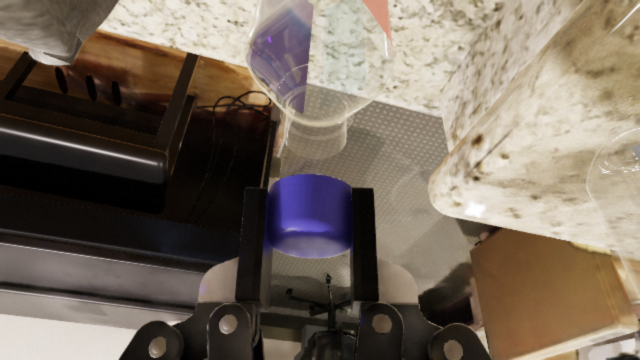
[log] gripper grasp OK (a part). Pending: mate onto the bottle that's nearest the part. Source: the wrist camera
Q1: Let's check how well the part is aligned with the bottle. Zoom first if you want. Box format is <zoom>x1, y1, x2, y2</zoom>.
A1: <zoom>210, 70, 430, 290</zoom>
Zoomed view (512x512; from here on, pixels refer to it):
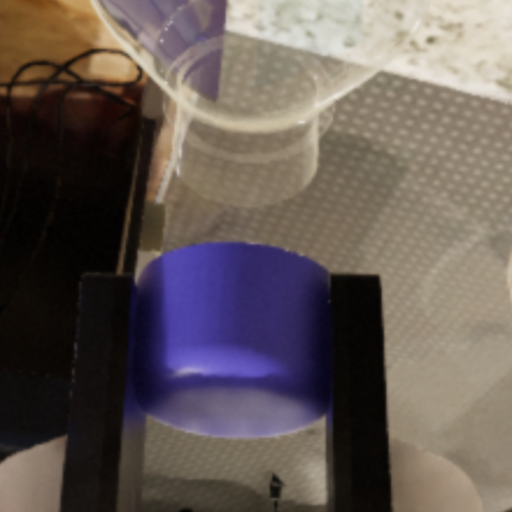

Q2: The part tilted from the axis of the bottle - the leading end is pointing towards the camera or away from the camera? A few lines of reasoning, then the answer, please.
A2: If it were straight, the part would be seen about 56° from end-on
It's seen about 64° from end-on
Its rear end leans 64 - 56 = 8° away from the camera, so its leading end points towards the camera
Final answer: towards
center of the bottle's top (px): (244, 161)
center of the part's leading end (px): (238, 289)
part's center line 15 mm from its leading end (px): (233, 380)
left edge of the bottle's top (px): (170, 156)
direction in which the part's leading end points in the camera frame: [0.04, -0.88, 0.48]
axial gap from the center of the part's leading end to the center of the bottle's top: 28.3 mm
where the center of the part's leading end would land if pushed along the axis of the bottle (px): (246, 154)
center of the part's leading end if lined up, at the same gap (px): (236, 296)
